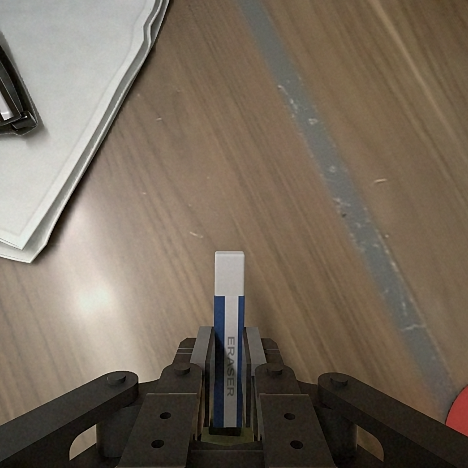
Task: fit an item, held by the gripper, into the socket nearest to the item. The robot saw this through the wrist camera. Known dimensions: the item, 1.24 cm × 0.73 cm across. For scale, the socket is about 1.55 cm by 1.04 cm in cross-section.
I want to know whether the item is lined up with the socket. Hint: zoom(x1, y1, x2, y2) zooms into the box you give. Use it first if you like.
zoom(160, 308, 320, 468)
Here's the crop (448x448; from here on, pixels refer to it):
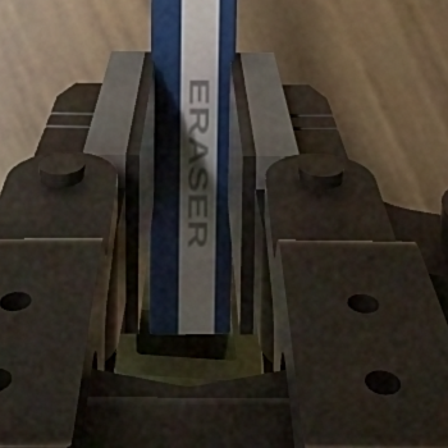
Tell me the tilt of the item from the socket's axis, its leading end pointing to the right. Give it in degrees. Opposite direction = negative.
7
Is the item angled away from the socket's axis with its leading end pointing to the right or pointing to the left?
right
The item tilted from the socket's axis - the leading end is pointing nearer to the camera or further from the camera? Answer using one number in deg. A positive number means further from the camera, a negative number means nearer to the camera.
1
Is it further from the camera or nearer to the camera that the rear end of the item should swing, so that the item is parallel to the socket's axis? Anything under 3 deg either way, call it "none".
none
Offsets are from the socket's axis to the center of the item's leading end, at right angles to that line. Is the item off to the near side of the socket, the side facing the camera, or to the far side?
near
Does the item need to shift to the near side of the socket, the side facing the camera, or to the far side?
far
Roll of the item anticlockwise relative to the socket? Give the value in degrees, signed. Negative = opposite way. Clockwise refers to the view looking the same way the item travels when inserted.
-2
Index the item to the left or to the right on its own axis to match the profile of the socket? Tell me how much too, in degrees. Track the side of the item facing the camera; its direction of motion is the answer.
right, 2 deg
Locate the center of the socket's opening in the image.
(185, 334)
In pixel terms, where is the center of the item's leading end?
(189, 320)
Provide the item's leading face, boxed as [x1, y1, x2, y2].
[149, 304, 231, 336]
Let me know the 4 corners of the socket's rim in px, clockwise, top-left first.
(136, 309), (230, 316), (237, 361), (136, 354)
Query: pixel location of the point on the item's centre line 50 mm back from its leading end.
(193, 10)
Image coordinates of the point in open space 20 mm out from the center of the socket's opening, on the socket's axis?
(201, 216)
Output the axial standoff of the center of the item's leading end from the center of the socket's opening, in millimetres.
4 mm
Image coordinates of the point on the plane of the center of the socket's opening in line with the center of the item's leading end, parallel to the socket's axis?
(186, 342)
